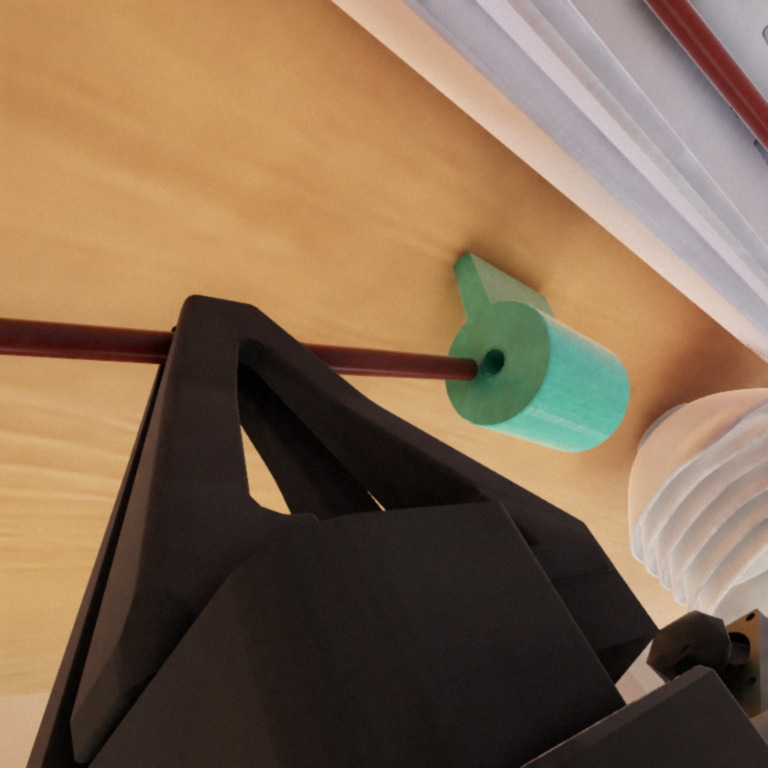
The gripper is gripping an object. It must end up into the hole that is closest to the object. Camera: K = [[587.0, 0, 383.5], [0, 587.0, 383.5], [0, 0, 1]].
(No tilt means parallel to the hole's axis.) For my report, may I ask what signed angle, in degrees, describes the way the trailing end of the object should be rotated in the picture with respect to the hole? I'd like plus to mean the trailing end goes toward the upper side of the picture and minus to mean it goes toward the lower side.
+11°

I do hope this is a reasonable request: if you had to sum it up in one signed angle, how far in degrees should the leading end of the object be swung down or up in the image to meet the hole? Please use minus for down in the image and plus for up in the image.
-11°

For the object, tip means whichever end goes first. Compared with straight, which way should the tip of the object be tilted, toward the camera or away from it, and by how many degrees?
Toward the camera, 6°

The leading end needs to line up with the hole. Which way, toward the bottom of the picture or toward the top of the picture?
up

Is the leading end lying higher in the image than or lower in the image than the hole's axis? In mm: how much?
lower, 4.4 mm

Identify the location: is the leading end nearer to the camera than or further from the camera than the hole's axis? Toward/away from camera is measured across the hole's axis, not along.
further

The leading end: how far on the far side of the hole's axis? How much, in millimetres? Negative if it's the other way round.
5.6

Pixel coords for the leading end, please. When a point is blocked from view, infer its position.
[468, 369]

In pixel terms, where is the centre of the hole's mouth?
[493, 362]

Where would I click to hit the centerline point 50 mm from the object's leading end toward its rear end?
[324, 359]

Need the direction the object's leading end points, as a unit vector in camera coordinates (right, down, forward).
[0.73, 0.03, 0.69]

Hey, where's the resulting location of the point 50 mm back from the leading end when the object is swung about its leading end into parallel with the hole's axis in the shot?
[324, 312]

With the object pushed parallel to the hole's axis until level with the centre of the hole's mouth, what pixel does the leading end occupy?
[472, 371]

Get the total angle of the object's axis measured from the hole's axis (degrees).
12°
